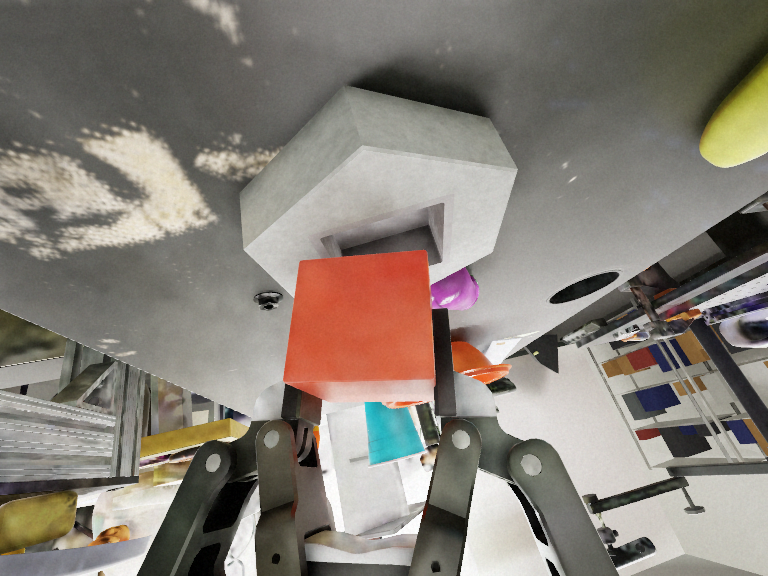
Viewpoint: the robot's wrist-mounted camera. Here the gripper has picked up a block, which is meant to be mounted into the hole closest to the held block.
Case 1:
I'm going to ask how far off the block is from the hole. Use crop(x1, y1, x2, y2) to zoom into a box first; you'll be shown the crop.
crop(150, 150, 460, 460)
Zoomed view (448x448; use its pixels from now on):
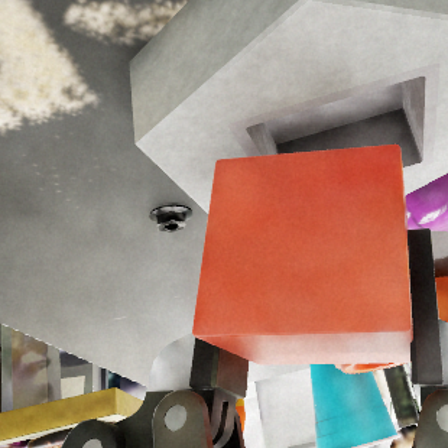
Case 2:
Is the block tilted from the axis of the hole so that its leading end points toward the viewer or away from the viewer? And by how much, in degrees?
2° away
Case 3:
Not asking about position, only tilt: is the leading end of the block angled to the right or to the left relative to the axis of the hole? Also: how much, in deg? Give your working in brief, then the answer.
Leading end at [322, 192]
30 mm back along its center line: [320, 295]
If it were straight, that would be at [348, 292]
The difference has a component of 27.6 px to the left
At about 3.83 px/mm, that's 27.6 / 3.83 = 7.2 mm
Its rear end leans asin(7.2 / 30) = 14° that way, so its leading end points to the right
Answer: 14° right
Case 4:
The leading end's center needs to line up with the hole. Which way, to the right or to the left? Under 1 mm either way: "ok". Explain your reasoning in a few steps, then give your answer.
Leading end at [322, 192], hole at [346, 147]
Gap along the axis ≈ 13.8 mm
Pushed straight in, it lands at [312, 152]
Its miss has a component of 34.1 px to the left
Scale that way ≈ 3.31 px/mm
Offset = 34.1 / 3.31 = 10.3 mm
Answer: Right
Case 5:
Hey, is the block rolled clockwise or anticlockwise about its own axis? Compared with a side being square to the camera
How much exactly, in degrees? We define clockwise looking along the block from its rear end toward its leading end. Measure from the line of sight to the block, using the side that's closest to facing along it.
12° anticlockwise
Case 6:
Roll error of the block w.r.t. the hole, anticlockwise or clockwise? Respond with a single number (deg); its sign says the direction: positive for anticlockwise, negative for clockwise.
1
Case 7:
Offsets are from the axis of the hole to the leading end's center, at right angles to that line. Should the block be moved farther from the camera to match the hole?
Yes
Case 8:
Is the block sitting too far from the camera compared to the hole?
No
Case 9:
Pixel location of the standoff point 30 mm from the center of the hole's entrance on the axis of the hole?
[372, 237]
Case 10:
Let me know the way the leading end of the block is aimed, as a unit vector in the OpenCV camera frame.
[0.01, -0.90, 0.44]
